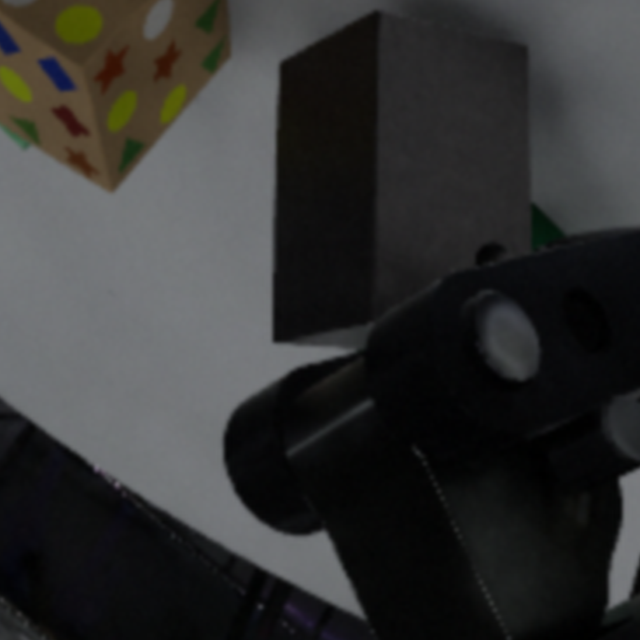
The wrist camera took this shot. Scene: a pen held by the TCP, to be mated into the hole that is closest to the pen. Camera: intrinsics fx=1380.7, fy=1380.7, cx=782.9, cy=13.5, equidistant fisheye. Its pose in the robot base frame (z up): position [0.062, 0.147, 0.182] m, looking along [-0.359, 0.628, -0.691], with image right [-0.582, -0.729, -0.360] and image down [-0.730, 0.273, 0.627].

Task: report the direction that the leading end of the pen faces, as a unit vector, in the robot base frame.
[-0.06, 0.97, -0.23]
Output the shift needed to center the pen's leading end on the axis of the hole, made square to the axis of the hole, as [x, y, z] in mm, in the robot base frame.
[1.1, 0.0, 1.7]
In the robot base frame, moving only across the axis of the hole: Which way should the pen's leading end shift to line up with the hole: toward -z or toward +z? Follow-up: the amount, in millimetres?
+z, 1.7 mm
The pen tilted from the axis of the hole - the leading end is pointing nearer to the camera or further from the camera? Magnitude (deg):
Unclear from this view: probably between 2° nearer and 31° further. I'd look again from closer, or from another side.
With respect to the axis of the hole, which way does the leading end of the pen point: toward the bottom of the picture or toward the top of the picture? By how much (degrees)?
Hard to tell from this view: somewhere between 16° up and 17° down. I'd look again from closer, or from another side.
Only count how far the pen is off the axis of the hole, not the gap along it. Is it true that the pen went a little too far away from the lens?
Yes
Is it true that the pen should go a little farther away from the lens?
No
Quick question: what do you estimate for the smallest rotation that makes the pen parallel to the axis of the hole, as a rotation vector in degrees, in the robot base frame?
[13, 0, -4]
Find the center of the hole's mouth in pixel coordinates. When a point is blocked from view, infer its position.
(494,266)
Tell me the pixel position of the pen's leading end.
(539,254)
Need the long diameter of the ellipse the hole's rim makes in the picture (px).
48 px
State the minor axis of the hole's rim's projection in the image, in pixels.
38 px
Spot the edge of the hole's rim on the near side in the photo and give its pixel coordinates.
(475,270)
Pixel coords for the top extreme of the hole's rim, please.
(489,242)
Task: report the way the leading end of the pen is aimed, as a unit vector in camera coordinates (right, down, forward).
[-0.59, 0.17, 0.79]
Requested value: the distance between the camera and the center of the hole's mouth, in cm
28.6 cm
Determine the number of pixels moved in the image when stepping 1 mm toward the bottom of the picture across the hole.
4.9
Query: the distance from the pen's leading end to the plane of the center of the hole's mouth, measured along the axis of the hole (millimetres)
12.9 mm
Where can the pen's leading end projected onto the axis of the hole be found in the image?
(532,257)
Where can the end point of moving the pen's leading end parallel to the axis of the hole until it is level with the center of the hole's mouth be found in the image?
(502,263)
